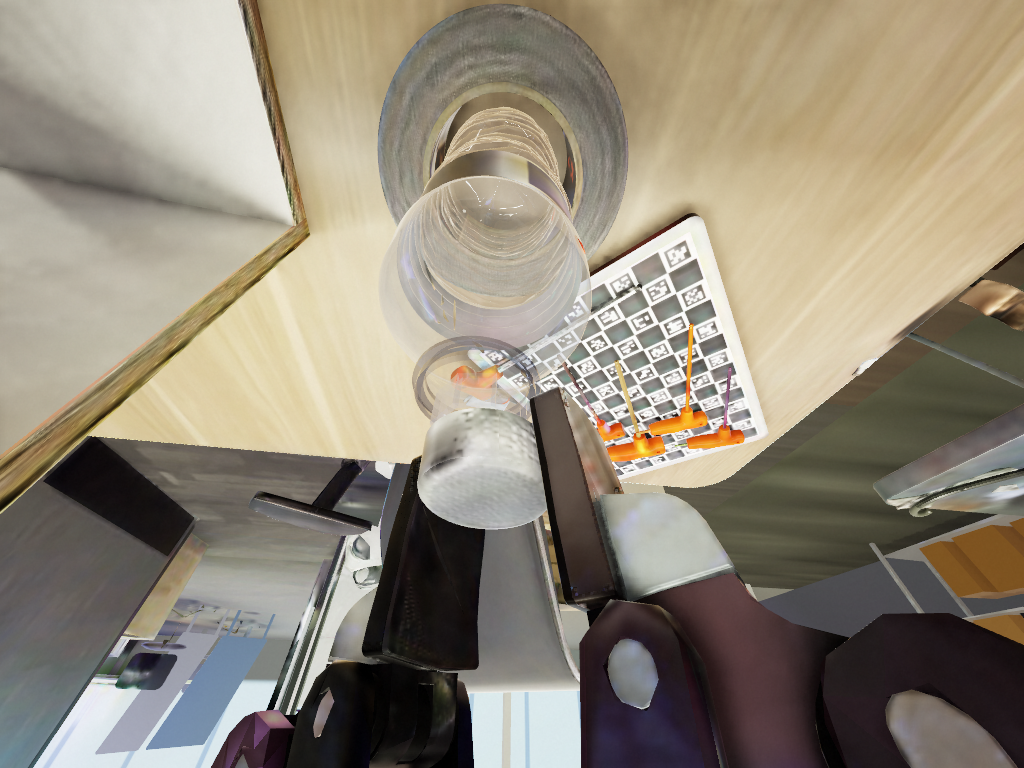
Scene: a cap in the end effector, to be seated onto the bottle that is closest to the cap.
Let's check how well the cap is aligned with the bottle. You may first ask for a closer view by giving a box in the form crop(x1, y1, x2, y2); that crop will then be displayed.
crop(410, 350, 640, 580)
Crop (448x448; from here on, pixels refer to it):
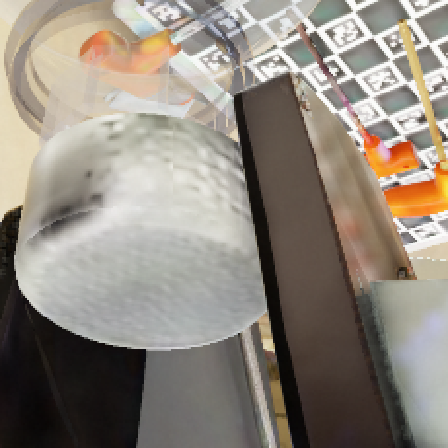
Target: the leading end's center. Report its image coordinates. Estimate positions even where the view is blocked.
(149, 196)
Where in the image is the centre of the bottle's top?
(137, 162)
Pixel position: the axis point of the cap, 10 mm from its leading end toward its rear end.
(143, 278)
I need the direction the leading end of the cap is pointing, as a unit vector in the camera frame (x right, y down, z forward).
[0.01, -0.66, 0.75]
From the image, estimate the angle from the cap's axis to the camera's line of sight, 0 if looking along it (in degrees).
53°
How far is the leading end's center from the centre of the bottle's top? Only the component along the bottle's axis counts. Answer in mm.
2 mm
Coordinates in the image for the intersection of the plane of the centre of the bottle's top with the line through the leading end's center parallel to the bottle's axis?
(151, 178)
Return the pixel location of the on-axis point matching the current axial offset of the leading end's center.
(136, 180)
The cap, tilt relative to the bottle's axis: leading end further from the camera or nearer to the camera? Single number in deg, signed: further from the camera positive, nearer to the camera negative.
4
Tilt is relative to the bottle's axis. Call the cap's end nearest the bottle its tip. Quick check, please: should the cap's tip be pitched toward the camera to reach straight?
Yes
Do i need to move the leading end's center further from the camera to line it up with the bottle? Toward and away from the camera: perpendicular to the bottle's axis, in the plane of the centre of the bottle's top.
no
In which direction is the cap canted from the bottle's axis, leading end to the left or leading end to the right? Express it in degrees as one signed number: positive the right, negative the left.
0
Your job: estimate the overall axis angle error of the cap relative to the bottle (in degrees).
4°
